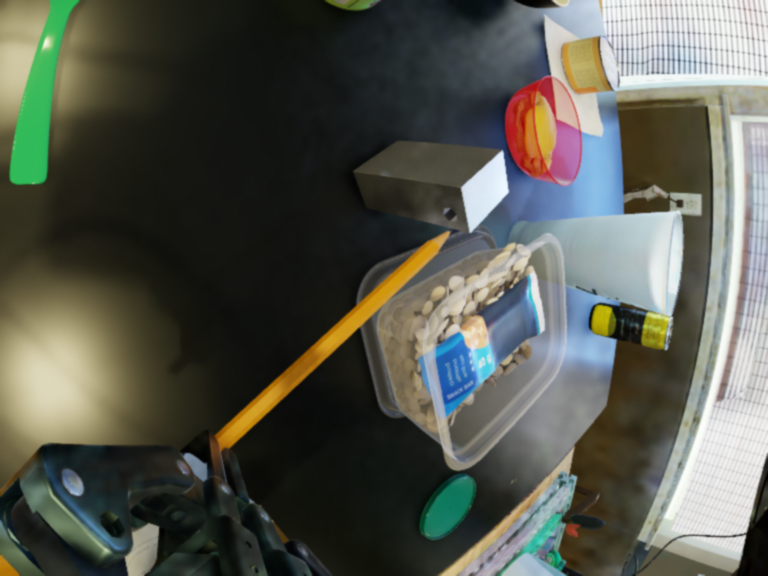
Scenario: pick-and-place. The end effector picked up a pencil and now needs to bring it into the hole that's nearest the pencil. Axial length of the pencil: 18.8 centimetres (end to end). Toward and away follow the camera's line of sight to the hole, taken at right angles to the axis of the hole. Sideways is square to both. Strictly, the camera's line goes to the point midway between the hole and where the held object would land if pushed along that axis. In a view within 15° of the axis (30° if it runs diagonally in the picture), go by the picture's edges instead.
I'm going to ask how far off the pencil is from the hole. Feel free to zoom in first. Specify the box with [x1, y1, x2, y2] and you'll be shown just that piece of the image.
[400, 180, 510, 290]
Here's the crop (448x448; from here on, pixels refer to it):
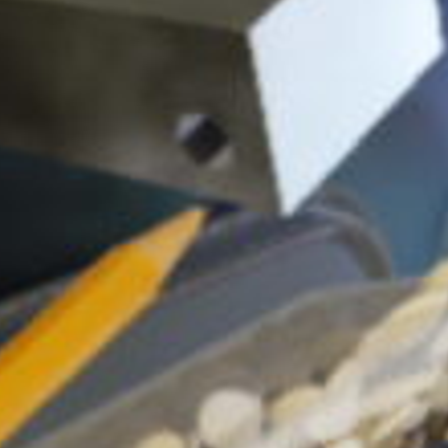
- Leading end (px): [211, 200]
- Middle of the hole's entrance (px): [204, 141]
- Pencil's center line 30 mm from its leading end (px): [64, 336]
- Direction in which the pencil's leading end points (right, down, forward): [0.68, -0.62, 0.39]
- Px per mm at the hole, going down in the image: 7.1
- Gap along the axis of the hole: 13.6 mm
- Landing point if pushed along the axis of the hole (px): [266, 145]
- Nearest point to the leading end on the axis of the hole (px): [149, 194]

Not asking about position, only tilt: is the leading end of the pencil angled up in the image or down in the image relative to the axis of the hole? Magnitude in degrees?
Down, 2 degrees

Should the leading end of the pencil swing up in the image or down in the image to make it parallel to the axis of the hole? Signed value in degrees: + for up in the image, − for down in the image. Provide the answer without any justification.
2

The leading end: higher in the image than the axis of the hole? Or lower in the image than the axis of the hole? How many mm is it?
Lower, 6.4 mm

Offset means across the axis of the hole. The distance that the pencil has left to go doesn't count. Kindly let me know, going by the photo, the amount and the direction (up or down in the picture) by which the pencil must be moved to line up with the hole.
Up, 6.4 mm

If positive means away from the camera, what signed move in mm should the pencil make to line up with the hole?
+8.9 mm

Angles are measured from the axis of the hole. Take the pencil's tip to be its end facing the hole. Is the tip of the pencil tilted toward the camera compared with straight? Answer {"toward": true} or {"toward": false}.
{"toward": true}

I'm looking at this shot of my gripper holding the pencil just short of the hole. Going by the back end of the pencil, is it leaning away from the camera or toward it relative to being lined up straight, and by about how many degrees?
Away from the camera, 2°
